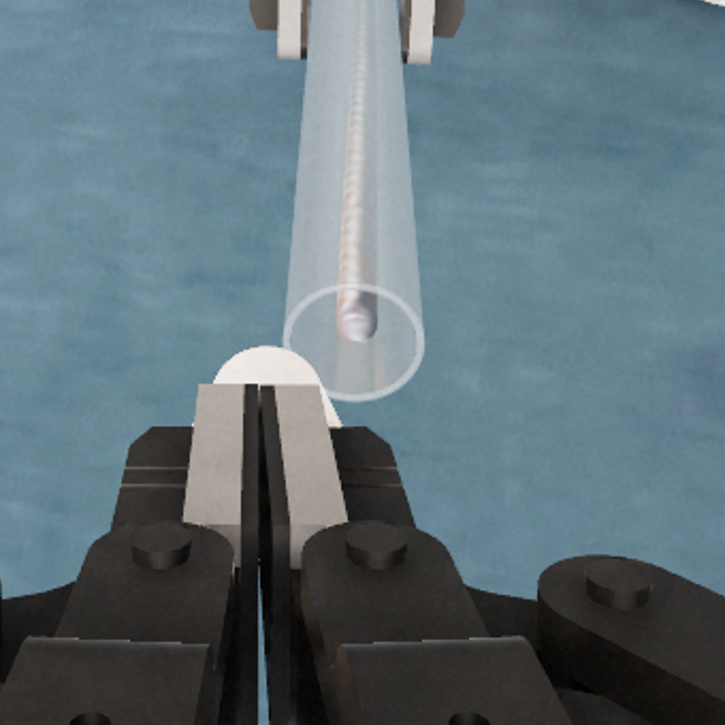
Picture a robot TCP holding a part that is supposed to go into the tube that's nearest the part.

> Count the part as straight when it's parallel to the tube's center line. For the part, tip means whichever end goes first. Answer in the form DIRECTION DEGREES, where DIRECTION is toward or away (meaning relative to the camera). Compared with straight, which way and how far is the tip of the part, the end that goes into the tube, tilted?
away 16

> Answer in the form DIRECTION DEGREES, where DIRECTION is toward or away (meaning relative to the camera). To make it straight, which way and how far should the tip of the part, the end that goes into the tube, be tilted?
toward 16

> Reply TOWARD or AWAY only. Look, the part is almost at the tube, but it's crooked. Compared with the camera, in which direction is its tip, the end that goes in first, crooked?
AWAY

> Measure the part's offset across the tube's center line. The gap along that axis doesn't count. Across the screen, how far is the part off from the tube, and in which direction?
11.9 mm to the left

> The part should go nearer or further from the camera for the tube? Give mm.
Further, 4.3 mm.
